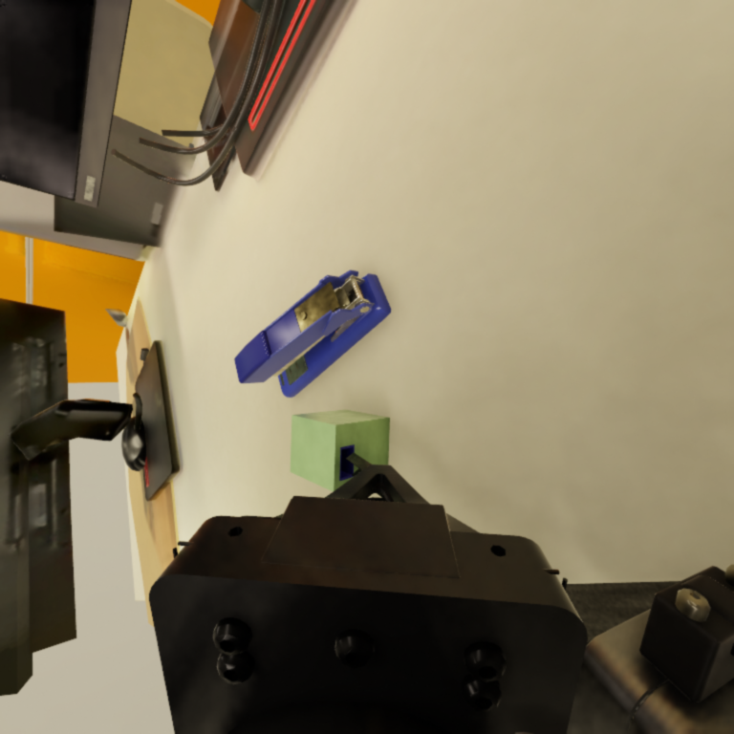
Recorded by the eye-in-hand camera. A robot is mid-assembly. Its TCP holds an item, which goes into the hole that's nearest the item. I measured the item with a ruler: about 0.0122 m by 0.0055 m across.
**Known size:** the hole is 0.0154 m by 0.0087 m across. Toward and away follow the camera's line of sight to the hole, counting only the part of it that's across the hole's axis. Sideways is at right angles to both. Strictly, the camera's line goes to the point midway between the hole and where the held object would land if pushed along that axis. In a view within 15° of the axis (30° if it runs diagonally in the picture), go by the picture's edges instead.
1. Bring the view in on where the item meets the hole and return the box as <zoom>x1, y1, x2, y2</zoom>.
<zoom>280, 410, 380, 510</zoom>
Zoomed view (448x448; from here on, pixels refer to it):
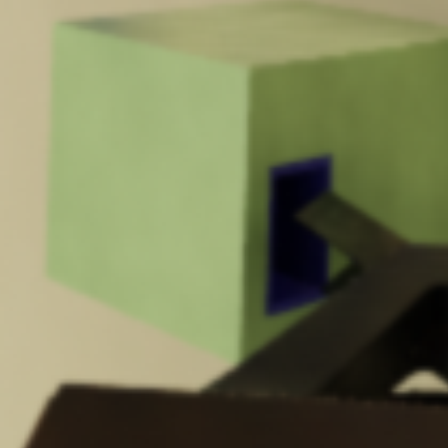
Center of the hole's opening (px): (299, 234)
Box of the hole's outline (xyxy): [270, 165, 327, 305]
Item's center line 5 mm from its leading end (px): (350, 258)
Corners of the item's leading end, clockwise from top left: (293, 216), (328, 188), (354, 263), (320, 291)
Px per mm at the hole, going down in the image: 8.6
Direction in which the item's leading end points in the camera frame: [-0.64, -0.19, 0.75]
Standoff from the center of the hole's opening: 4 mm
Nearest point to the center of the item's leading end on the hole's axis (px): (322, 242)
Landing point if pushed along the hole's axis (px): (302, 232)
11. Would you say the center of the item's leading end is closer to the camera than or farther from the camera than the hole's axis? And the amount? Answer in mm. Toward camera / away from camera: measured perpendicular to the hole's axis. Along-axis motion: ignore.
0 mm
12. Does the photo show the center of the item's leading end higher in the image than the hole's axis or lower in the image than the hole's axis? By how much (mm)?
0 mm
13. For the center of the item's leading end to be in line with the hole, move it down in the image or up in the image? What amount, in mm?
0 mm
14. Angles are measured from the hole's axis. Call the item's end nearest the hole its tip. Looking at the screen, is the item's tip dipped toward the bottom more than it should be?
No
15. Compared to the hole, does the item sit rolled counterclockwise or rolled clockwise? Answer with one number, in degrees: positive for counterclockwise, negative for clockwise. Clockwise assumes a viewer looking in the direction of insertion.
29
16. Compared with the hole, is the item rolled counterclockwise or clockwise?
Counterclockwise
